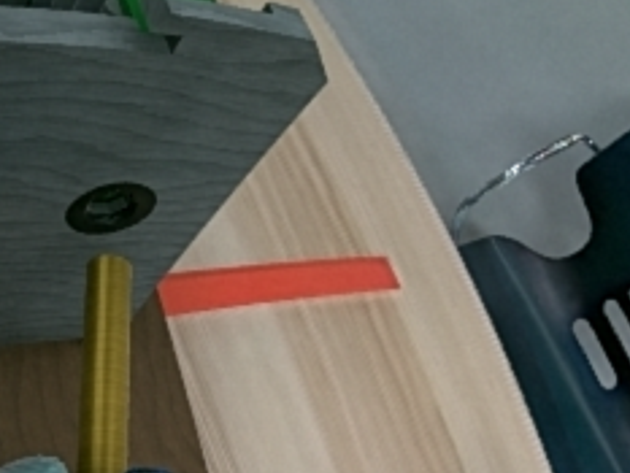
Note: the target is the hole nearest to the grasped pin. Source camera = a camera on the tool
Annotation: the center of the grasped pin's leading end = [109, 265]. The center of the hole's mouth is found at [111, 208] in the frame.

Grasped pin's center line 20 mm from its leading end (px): [105, 362]
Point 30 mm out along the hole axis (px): [145, 346]
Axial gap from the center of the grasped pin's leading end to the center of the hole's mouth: 15 mm
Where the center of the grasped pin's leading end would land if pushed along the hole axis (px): [93, 199]
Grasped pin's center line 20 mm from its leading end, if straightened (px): [132, 365]
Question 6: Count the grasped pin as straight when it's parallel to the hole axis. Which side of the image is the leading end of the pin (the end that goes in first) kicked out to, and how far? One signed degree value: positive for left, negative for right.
-12.5°
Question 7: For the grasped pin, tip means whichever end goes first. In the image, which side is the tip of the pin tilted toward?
Right
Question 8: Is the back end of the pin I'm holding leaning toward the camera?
Yes.
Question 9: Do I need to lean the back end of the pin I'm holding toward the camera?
No.
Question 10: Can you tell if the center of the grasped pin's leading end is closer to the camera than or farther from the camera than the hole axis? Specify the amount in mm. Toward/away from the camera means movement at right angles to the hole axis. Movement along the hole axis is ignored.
5 mm closer
